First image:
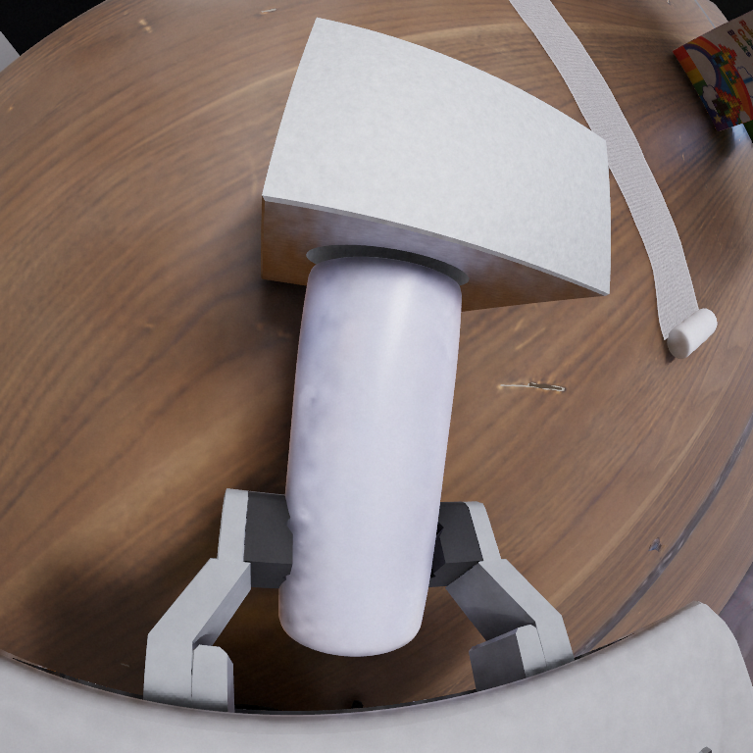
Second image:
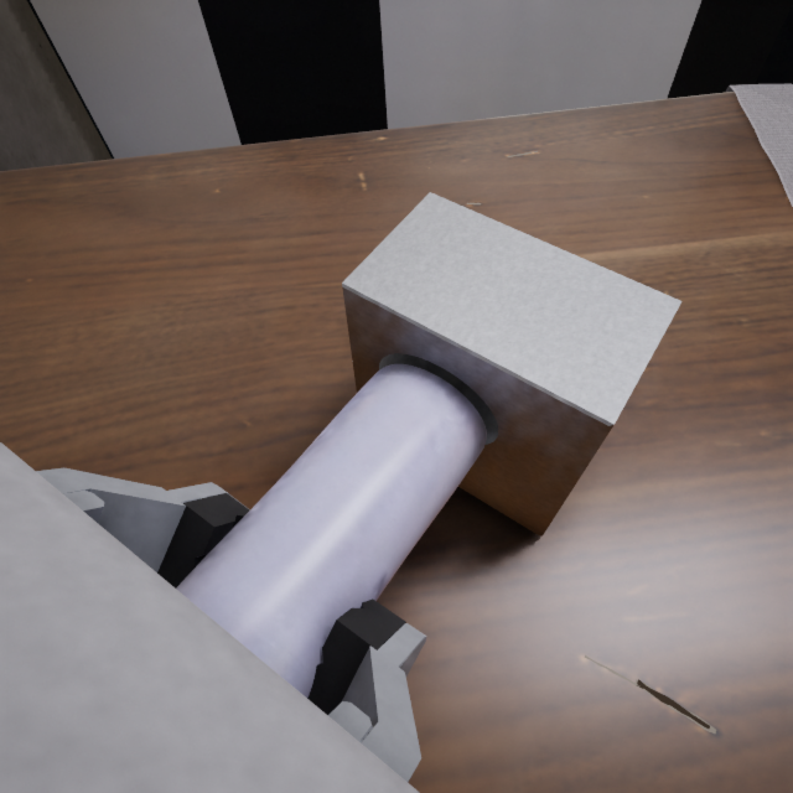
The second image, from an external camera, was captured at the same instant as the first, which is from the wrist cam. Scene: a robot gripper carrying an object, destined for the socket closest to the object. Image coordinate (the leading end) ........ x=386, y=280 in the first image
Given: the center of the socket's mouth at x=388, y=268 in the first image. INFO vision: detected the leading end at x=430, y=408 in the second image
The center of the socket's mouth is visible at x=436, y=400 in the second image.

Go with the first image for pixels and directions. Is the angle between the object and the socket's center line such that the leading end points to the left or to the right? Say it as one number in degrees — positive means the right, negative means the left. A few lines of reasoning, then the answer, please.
Leading end at x=386, y=280
50 mm back along its center line: x=363, y=501
If it were straight, that would be at x=356, y=493
The difference has a component of 7.3 px to the right
At about 4.36 px/mm, that's 7.3 / 4.36 = 1.7 mm
Its tail end leans asin(1.7 / 50) = 2° that way, so its leading end points to the left
Final answer: -2
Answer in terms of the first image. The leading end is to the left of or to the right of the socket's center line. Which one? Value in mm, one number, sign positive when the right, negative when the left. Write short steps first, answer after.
Leading end at x=386, y=280, socket at x=388, y=268
Gap along the axis ≈ 2.7 mm
Pushed straight in, it lands at x=388, y=268
Its miss has a component of 0.1 px to the left
Scale that way ≈ 4.4 px/mm
Offset = 0.1 / 4.4 = 0.0 mm
Final answer: 0.0
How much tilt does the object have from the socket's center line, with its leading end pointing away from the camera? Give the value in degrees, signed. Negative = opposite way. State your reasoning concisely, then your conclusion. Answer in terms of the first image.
If it were straight, the object would be seen about 78° from end-on
It's seen about 72° from end-on
Its tail end leans 78 - 72 = 6° nearer to the camera, so its leading end points further from the camera
Final answer: 6
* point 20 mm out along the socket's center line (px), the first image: x=376, y=355
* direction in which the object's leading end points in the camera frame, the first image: [0.10, -0.99, 0.06]
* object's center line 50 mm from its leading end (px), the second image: x=311, y=556
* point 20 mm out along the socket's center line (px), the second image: x=394, y=456
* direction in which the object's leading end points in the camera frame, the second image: [0.56, -0.65, 0.52]
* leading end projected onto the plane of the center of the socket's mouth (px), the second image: x=436, y=401
